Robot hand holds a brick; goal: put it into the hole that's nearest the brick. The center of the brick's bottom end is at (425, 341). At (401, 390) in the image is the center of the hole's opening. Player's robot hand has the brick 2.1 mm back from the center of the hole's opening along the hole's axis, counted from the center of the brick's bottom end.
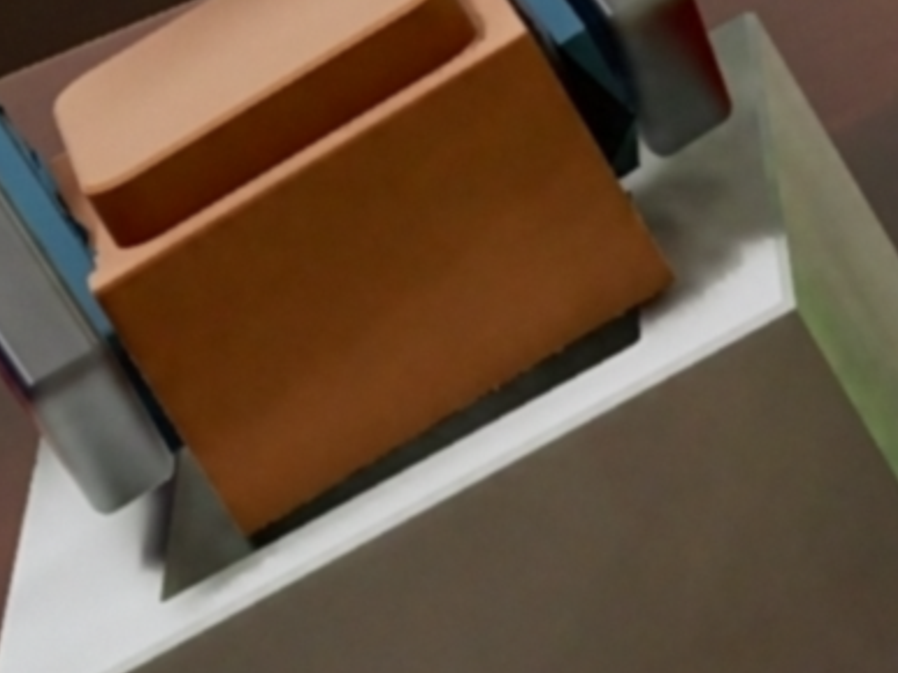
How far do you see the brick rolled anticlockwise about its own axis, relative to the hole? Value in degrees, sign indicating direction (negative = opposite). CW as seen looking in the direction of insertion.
8
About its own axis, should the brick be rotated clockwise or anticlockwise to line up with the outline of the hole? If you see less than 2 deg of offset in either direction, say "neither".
Clockwise
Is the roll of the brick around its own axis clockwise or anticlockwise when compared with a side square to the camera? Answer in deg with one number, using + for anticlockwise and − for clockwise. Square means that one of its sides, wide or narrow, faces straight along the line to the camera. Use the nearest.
-1
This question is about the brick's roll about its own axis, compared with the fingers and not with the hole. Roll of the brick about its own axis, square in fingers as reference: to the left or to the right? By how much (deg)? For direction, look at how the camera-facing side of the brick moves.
Left, 5 deg
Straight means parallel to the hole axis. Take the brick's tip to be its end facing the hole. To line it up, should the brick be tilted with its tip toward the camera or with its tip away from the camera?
Tilt it 4° with its tip toward the camera.
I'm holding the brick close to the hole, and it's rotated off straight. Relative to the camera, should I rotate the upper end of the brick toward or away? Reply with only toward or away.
away
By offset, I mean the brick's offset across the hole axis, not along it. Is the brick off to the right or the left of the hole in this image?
The right
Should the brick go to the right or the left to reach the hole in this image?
The left
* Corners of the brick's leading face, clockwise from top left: (189, 396), (595, 153), (679, 281), (244, 540)
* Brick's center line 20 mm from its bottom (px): (270, 88)
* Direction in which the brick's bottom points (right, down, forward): [0.52, 0.82, 0.26]
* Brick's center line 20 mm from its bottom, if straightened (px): (268, 84)
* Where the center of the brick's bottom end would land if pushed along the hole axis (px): (441, 367)
